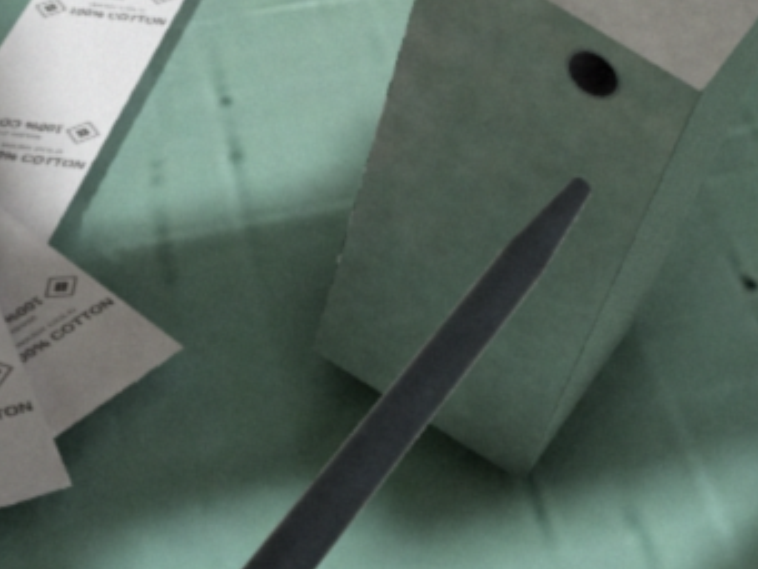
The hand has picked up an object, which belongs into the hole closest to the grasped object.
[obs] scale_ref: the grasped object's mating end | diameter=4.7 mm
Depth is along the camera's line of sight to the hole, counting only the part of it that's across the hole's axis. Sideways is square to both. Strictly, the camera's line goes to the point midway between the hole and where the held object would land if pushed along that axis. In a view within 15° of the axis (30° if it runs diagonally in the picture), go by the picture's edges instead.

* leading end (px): (580, 187)
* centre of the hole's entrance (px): (592, 74)
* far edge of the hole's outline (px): (581, 89)
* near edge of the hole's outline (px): (604, 59)
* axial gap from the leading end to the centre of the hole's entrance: 13 mm
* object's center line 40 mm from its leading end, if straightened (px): (356, 468)
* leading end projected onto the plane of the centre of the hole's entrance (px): (637, 116)
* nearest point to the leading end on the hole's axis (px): (533, 143)
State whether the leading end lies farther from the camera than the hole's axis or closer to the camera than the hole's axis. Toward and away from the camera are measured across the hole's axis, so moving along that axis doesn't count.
farther
